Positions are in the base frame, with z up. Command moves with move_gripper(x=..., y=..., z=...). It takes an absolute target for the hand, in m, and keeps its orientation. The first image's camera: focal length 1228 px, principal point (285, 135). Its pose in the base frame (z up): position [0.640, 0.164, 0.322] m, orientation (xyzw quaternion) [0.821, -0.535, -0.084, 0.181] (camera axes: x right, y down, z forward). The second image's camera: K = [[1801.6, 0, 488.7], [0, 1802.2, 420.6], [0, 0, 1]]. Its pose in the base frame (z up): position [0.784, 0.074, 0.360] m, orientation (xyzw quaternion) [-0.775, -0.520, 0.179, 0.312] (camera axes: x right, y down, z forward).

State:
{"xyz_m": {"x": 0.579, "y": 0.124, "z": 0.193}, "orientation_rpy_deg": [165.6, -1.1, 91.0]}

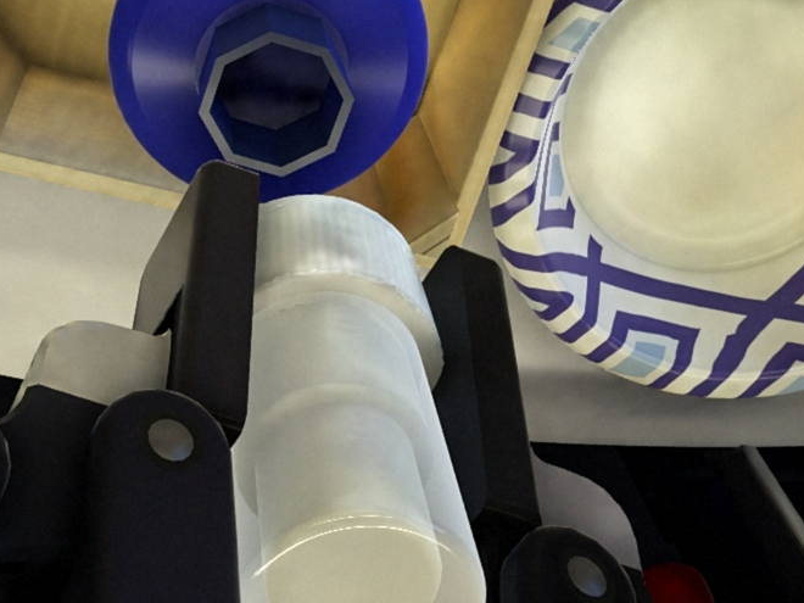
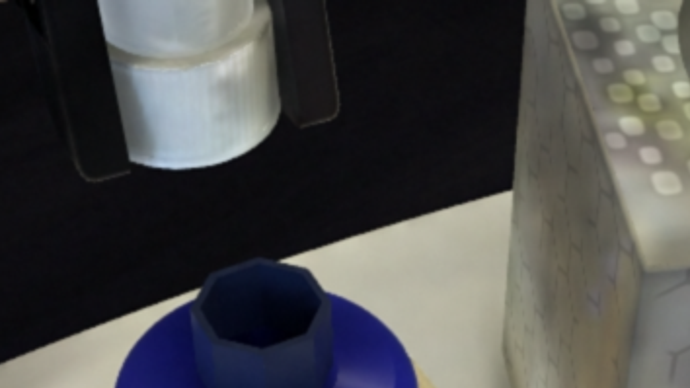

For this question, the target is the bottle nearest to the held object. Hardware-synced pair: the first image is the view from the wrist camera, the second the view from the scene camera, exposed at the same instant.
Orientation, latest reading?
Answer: [165.6, -1.1, 91.0]
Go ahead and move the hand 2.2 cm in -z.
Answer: move_gripper(x=0.579, y=0.124, z=0.171)
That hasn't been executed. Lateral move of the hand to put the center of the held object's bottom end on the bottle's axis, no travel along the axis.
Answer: move_gripper(x=0.589, y=0.131, z=0.193)
